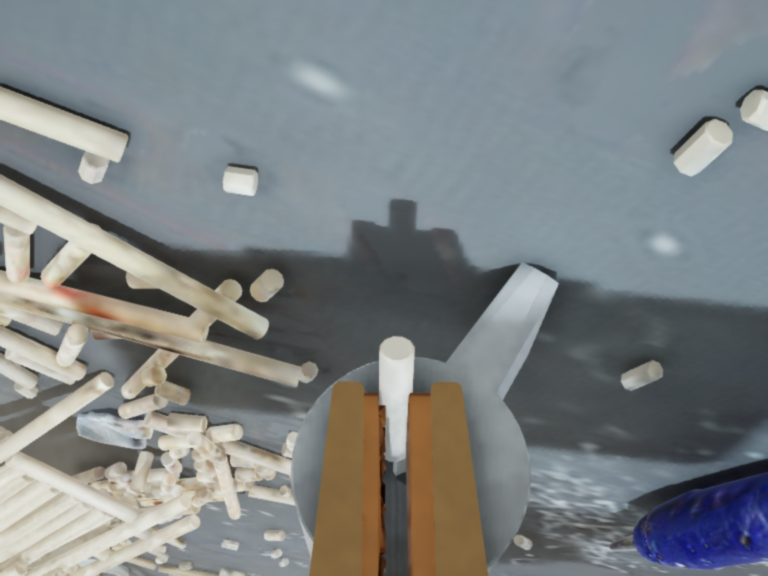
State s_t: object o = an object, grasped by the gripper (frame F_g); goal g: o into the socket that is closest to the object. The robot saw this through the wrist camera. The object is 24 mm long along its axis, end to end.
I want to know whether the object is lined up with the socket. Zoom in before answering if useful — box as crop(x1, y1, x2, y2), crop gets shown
crop(310, 320, 510, 520)
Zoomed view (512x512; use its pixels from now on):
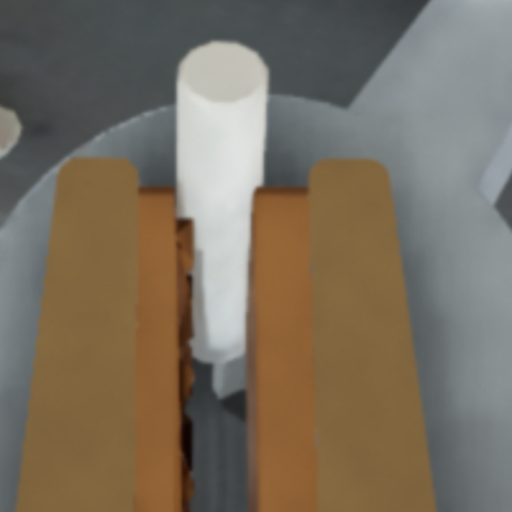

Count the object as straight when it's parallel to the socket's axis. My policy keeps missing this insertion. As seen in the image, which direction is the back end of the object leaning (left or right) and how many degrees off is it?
Left, 3 degrees

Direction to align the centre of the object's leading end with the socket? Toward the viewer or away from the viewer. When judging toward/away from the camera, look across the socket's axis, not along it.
Away

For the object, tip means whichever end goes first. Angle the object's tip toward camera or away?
away

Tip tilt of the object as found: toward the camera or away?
As found, the tip is tilted 18° toward the camera.

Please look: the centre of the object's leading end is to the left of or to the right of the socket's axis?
Left
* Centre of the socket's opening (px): (259, 377)
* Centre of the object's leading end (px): (214, 332)
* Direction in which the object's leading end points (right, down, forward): [-0.01, 0.70, 0.72]
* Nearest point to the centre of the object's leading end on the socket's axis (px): (268, 327)
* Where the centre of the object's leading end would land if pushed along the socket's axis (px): (209, 382)
